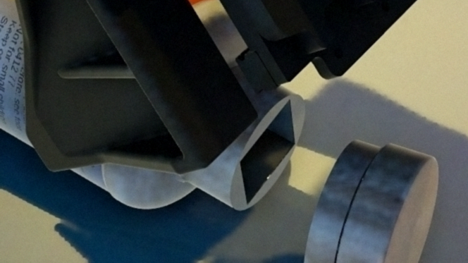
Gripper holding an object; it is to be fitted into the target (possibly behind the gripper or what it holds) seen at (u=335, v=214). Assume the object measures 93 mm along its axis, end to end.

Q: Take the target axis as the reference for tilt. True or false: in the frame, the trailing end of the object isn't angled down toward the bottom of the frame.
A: True

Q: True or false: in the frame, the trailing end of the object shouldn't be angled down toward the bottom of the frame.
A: False

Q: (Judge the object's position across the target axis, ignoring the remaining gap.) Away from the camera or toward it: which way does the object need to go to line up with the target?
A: toward

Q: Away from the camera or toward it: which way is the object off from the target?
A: away

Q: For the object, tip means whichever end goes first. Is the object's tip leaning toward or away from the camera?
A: It's leaning toward the camera.

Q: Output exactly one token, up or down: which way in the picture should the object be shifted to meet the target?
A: down
